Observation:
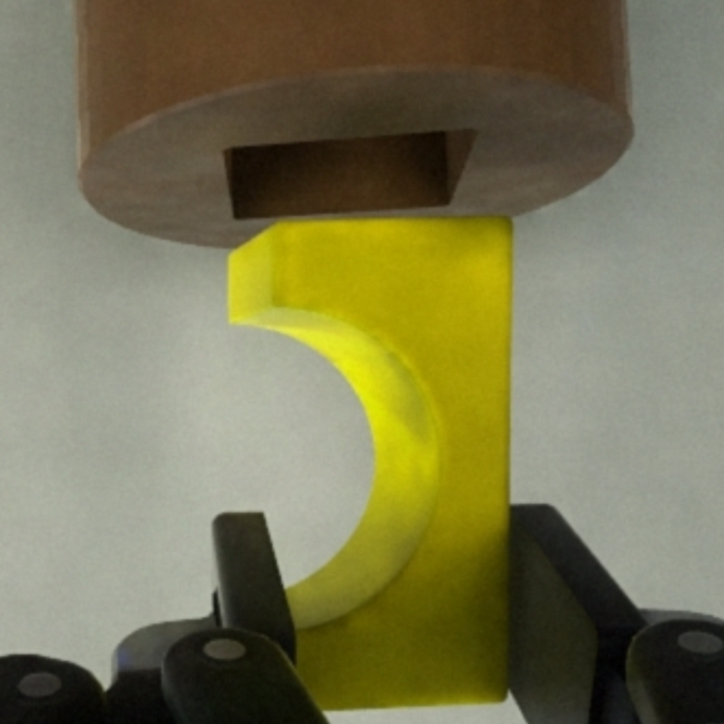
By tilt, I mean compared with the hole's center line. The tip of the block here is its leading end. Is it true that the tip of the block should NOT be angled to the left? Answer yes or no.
no

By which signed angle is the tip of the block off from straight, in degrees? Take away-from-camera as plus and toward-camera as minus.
-8°

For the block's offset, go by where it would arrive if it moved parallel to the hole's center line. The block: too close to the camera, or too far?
Too close

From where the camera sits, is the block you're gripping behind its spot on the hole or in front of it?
In front

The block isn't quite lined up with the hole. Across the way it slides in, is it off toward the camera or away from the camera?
toward

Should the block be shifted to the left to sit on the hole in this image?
Yes

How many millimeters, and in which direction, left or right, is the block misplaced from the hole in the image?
2 mm, right
